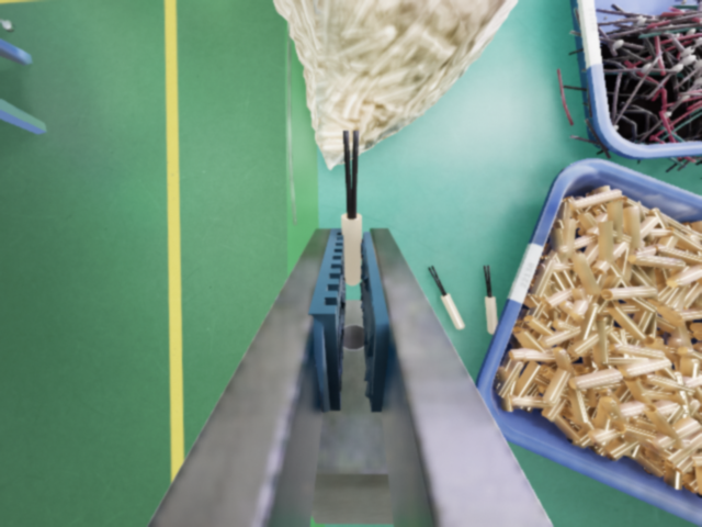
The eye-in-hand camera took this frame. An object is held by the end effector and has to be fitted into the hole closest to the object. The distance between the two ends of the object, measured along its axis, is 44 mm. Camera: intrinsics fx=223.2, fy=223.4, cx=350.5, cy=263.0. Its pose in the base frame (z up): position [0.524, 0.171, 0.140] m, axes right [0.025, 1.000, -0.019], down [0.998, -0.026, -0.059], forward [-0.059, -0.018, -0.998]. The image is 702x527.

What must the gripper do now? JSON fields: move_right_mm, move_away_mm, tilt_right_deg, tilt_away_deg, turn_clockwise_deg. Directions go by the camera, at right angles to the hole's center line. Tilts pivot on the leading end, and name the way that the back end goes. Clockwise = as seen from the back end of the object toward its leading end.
{"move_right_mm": -0.2, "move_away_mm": -2.9, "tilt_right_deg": -1, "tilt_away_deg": 1, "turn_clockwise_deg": 0}
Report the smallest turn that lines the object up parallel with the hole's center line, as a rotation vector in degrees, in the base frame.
[1, -1, 1]
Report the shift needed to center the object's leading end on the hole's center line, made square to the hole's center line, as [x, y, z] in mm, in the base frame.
[1.6, -0.2, 2.4]
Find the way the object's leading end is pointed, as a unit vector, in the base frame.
[0.81, -0.02, -0.58]
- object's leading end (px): [352, 282]
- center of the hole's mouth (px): [353, 336]
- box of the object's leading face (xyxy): [343, 277, 360, 287]
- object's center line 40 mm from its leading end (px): [351, 148]
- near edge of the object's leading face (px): [352, 287]
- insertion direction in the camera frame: [0.03, 0.85, 0.52]
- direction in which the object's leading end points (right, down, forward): [0.01, 0.85, 0.53]
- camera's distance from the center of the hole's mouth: 8.9 cm
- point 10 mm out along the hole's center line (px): [352, 317]
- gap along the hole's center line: 23.2 mm
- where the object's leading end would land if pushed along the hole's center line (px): [353, 330]
